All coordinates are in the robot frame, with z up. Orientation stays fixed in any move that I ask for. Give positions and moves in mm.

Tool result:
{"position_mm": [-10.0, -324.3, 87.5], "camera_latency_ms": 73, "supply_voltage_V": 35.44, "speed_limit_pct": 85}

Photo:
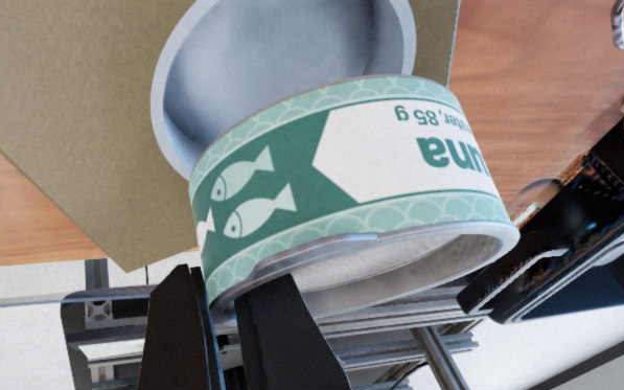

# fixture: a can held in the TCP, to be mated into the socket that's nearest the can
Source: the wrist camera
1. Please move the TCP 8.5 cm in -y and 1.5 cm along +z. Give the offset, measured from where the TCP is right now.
[0.0, -85.0, 15.0]
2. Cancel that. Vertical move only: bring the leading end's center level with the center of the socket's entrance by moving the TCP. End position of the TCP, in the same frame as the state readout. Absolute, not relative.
[-10.0, -324.3, 61.6]
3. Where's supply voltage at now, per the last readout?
35.44 V
